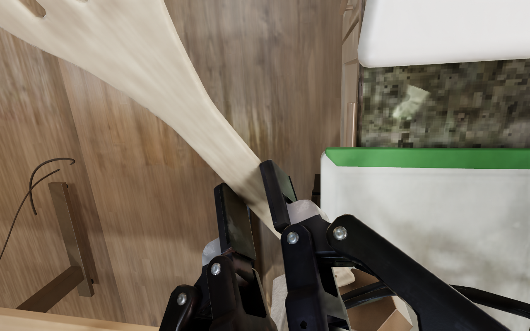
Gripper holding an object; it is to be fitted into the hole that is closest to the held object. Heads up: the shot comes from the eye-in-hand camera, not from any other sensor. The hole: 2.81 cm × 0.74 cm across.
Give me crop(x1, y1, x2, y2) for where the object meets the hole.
crop(280, 201, 410, 331)
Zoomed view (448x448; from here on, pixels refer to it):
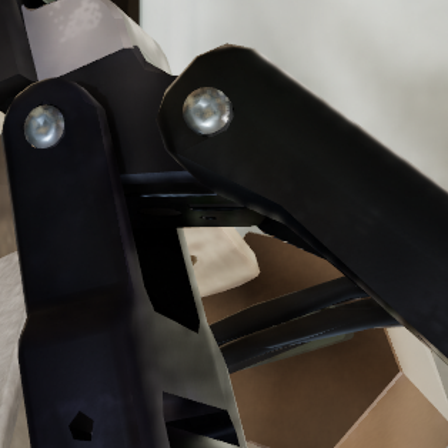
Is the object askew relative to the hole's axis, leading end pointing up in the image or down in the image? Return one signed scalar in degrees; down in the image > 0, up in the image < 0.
+2
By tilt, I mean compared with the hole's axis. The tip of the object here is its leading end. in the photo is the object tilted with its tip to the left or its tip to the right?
left
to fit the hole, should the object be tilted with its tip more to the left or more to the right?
right
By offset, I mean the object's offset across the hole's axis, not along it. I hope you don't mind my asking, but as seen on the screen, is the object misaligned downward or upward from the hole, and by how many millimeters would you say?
Upward, 14 mm
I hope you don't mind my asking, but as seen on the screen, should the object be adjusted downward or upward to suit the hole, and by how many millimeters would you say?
Downward, 14 mm
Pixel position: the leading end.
[207, 284]
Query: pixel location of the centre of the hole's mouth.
[280, 338]
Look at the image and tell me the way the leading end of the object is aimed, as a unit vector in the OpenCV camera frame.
[0.49, 0.62, 0.61]
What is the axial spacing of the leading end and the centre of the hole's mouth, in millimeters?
2
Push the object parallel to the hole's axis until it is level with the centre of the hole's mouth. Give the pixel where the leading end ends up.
[210, 287]
